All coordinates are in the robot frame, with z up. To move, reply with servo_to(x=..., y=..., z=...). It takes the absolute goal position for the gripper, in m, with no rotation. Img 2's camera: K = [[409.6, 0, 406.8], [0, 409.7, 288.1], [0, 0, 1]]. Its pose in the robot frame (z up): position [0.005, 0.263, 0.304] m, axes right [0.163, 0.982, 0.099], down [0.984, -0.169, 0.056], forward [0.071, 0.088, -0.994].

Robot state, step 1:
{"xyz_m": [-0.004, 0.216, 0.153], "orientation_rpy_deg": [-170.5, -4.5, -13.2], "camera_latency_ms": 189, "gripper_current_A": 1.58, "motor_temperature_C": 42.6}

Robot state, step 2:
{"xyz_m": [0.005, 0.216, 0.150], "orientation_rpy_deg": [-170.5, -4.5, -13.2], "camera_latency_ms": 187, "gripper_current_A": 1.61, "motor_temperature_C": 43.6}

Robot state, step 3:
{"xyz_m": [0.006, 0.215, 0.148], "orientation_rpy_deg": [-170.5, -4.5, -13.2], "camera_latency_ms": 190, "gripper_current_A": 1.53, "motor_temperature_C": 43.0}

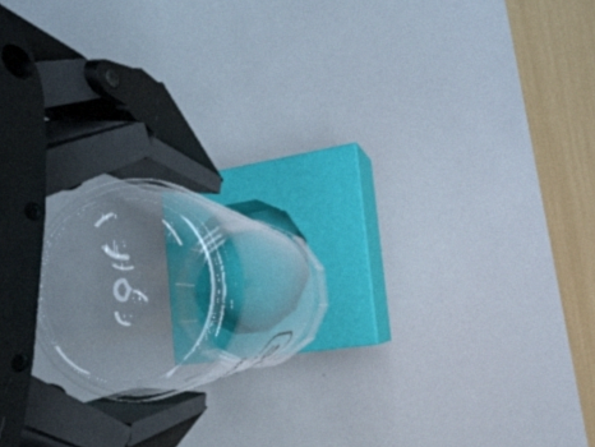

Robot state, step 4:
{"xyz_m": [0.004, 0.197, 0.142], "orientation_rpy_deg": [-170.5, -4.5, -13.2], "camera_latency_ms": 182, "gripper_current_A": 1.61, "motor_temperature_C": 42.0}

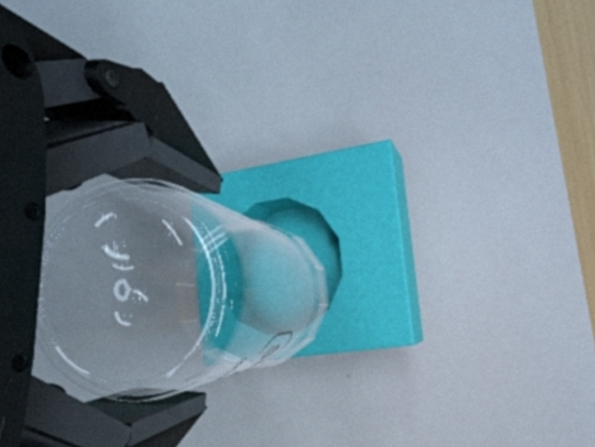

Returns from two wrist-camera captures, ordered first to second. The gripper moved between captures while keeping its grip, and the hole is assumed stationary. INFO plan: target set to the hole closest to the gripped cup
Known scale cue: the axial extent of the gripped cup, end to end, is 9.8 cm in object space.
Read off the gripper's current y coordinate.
0.197
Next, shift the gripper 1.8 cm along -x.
servo_to(x=-0.014, y=0.197, z=0.142)
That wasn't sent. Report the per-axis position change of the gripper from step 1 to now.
[0.008, -0.019, -0.011]
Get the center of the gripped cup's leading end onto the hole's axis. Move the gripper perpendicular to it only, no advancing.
servo_to(x=-0.011, y=0.206, z=0.142)
